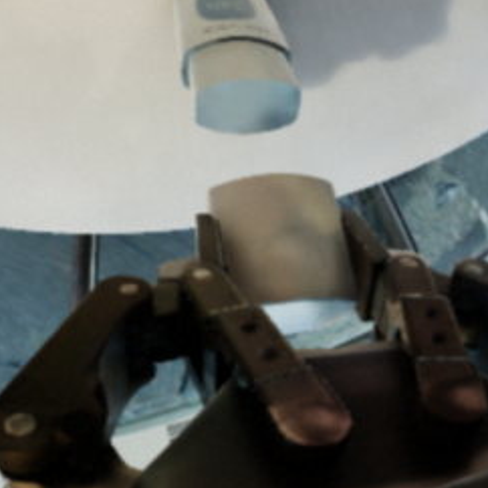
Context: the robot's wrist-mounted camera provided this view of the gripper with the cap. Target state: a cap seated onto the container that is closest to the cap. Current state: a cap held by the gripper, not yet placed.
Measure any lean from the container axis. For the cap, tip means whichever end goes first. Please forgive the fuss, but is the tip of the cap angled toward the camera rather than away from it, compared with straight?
Yes

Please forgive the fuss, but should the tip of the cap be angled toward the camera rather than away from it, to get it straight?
No

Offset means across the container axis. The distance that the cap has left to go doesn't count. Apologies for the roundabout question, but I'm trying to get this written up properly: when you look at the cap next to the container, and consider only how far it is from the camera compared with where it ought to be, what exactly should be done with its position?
Move it closer to the camera

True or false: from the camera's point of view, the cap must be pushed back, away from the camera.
False

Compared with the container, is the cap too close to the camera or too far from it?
Too far

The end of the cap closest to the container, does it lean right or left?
It leans right.

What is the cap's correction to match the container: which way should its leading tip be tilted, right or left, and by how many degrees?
Left, 3.8 degrees

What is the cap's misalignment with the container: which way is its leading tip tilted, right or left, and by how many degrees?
Right, 3.8 degrees
